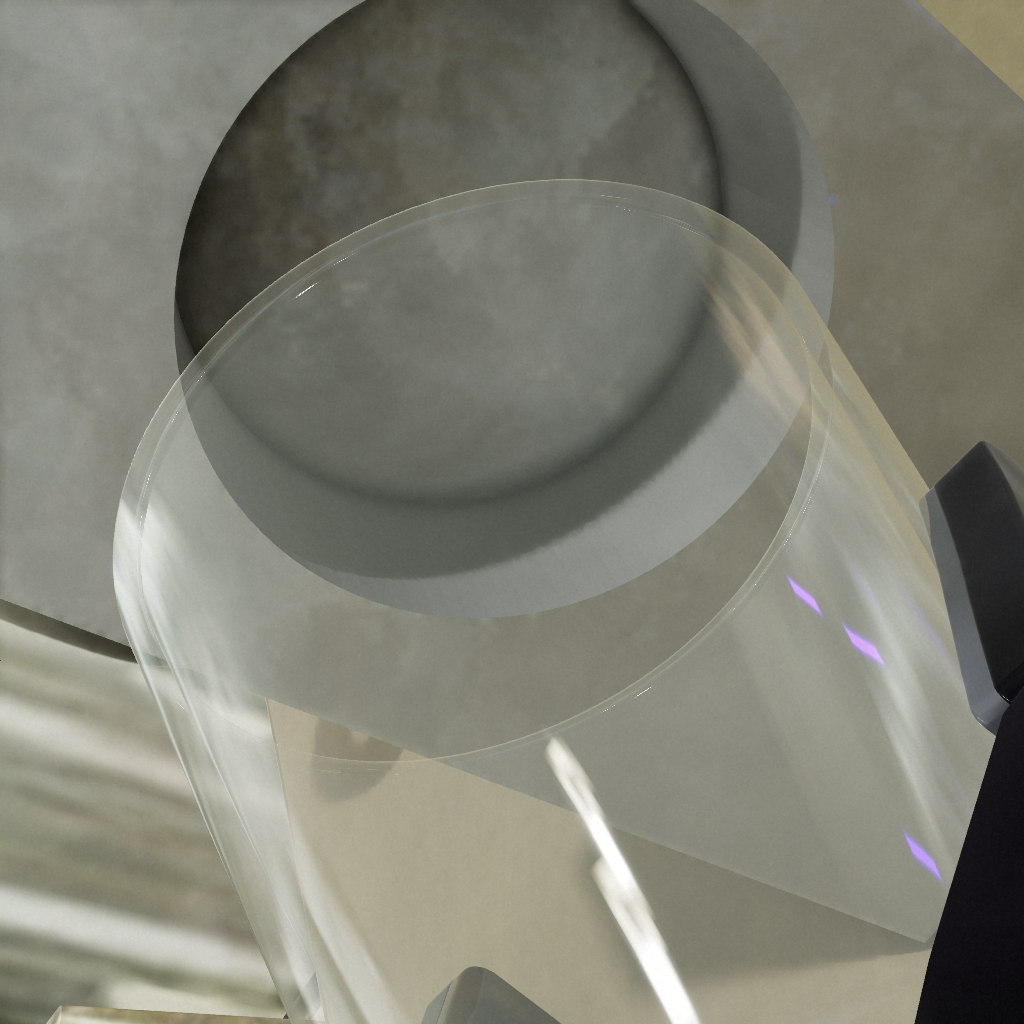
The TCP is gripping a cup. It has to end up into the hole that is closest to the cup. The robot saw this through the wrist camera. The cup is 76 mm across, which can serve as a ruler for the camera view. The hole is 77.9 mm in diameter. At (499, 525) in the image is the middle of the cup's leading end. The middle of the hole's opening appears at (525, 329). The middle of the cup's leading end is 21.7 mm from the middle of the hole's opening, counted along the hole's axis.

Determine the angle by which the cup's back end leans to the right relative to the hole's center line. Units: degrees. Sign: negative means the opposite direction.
5
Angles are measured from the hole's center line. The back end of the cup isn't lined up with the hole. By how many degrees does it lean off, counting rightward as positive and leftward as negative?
+5°
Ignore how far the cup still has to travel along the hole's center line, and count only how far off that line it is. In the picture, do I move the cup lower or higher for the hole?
Move it higher in the picture.
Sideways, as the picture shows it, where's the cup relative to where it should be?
Too far left
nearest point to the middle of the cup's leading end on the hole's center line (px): (585, 399)
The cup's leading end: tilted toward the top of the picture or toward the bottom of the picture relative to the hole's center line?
up
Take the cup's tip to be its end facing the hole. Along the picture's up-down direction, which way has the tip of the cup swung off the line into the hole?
Upward
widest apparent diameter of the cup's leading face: 756 px
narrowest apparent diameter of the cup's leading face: 541 px
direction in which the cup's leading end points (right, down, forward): [-0.34, -0.62, 0.70]
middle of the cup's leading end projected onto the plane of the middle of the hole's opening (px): (452, 440)
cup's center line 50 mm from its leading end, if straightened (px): (687, 868)
